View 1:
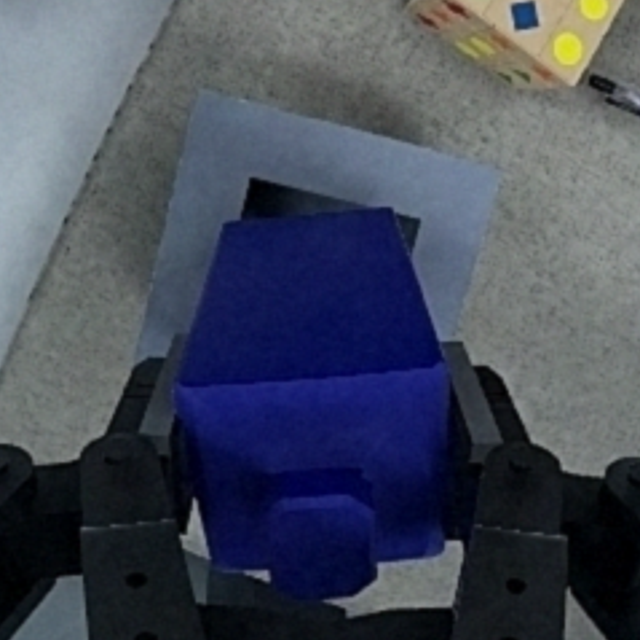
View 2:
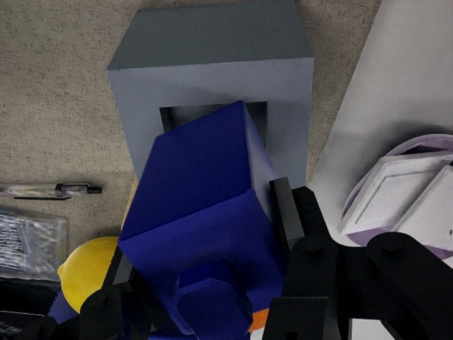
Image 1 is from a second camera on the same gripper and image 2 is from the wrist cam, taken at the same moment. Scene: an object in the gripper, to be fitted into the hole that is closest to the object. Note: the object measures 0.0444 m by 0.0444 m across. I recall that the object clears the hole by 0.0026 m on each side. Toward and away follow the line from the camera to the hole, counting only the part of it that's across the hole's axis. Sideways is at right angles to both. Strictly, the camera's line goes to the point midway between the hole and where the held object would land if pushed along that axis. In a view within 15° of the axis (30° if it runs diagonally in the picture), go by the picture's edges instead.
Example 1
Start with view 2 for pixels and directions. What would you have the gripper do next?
Tilt the object's tail end 12 deg away from the viewer, pivoting on its leading end. Roll it 21 deg clockwise, as seen from its tail end. Then push it straight in.
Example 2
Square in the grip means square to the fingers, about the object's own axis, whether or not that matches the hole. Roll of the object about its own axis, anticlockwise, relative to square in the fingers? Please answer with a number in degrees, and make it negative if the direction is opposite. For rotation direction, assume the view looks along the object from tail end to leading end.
7
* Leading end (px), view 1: [315, 291]
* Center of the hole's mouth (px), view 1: [314, 283]
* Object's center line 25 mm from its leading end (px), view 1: [316, 337]
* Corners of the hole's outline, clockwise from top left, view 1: [249, 175], [422, 218], [374, 382], [207, 345]
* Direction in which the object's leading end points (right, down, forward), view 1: [0.03, -0.27, 0.96]
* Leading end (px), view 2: [218, 157]
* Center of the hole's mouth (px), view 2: [217, 147]
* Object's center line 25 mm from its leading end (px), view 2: [217, 184]
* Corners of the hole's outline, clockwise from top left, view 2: [158, 106], [267, 100], [268, 183], [175, 187]
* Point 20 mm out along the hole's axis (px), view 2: [216, 174]
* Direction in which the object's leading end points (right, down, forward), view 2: [0.00, -0.47, 0.88]
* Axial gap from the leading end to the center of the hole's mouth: 0.0082 m
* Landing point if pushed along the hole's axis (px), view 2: [218, 147]
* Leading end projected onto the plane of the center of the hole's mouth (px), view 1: [312, 283]
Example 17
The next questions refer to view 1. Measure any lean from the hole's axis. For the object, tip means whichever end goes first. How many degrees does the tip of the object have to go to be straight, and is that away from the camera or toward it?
8°, away from the camera
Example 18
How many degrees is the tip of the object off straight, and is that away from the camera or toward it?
8°, toward the camera
